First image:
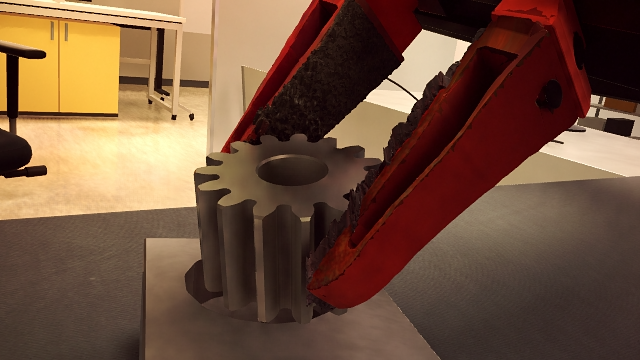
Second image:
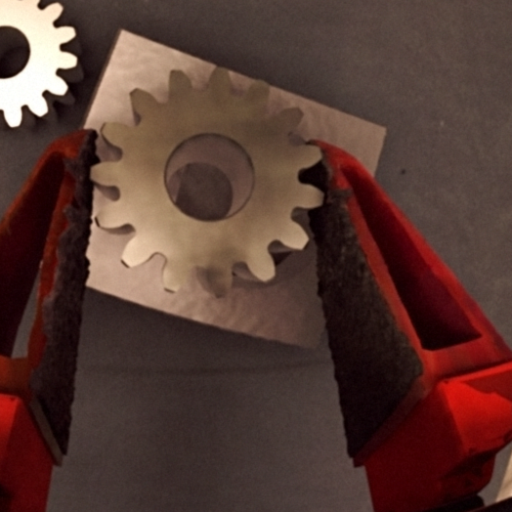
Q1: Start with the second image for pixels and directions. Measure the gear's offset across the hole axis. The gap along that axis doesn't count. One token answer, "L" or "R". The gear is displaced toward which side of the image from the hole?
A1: L
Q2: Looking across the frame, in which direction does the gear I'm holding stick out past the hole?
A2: To the left.
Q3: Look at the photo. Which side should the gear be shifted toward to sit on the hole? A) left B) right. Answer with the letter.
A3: B
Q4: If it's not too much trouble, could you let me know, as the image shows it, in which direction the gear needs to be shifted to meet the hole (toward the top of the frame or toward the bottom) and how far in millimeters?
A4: Toward the bottom of the frame, 4.7 mm
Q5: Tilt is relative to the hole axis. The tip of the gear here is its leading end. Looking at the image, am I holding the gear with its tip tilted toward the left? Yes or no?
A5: No
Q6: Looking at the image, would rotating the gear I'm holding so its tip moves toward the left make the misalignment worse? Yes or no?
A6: No
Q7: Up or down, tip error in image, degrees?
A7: Down 11°
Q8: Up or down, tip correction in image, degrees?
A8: Up 11°
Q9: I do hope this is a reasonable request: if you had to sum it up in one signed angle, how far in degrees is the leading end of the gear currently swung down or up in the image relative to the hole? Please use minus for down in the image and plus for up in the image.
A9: -11°
